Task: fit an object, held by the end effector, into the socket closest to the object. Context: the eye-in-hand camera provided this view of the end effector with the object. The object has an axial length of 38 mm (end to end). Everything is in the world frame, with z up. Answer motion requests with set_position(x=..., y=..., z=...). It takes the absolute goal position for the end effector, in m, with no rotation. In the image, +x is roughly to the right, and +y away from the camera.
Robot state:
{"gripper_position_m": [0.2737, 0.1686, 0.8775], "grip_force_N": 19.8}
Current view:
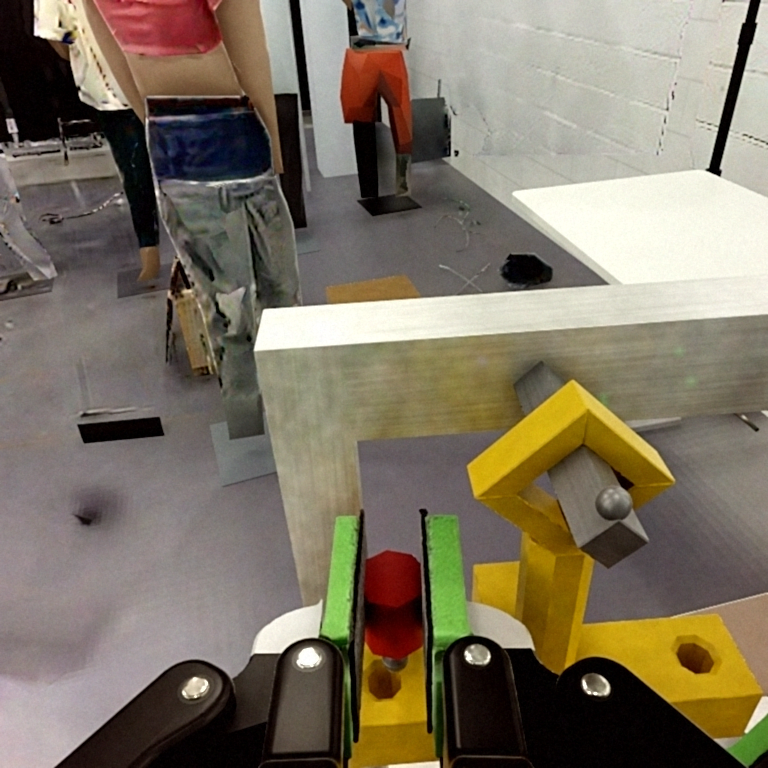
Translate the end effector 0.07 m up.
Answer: set_position(x=0.2737, y=0.1686, z=0.9475)

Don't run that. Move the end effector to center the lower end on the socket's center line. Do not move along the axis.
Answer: set_position(x=0.2705, y=0.1664, z=0.8775)
